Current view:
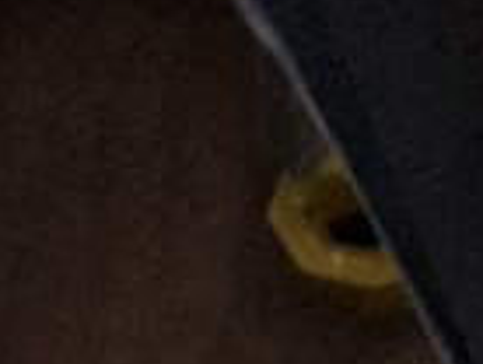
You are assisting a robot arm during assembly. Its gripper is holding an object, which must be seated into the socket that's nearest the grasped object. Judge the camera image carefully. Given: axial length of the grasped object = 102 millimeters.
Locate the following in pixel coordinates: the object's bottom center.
(303, 174)

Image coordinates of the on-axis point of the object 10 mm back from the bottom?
(299, 124)

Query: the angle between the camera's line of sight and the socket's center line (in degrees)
26.6°

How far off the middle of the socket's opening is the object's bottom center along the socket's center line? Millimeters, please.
1.1 mm

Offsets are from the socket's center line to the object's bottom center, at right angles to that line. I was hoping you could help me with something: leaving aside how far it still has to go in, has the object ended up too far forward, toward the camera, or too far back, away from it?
back

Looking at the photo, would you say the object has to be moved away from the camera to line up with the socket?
No

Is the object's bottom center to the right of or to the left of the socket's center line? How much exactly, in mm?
left, 4.9 mm

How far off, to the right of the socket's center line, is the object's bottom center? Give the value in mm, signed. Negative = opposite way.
-4.9

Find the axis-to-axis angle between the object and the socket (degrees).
0.6°
